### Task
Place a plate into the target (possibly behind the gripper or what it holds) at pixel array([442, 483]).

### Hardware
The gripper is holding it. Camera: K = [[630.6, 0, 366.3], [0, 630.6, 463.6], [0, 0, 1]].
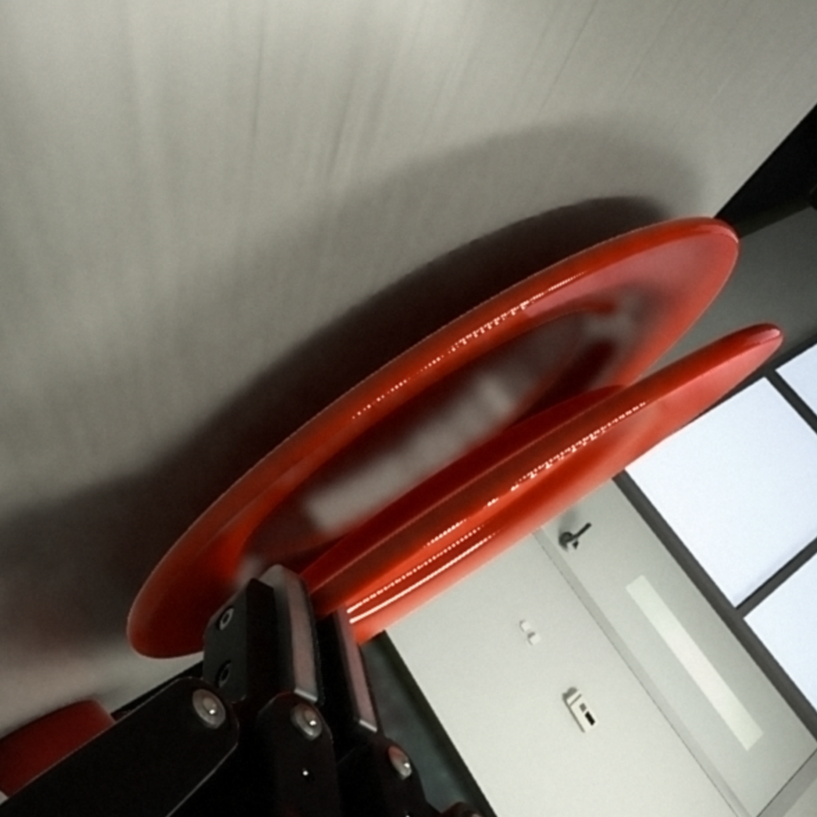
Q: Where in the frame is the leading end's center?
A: (438, 517)
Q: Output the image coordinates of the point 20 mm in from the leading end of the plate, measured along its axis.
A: (466, 558)
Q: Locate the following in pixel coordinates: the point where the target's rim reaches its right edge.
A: (703, 306)
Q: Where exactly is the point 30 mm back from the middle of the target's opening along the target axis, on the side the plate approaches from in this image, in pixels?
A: (485, 544)
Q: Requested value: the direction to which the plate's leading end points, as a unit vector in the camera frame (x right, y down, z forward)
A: [-0.53, -0.81, 0.26]
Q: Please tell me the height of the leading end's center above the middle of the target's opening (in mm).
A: 10.5 mm
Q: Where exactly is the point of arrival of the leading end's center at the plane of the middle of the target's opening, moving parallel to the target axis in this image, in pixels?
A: (423, 496)
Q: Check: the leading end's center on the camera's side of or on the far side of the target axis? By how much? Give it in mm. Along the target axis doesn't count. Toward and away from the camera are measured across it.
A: Can't tell exactly from this view: probably between 8.0 mm to the camera's side and 6.0 mm to the far side. A closer look or another angle would help.
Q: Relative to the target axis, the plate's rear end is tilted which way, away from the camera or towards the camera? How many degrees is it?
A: 0°
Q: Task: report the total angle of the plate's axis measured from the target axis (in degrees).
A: 0°
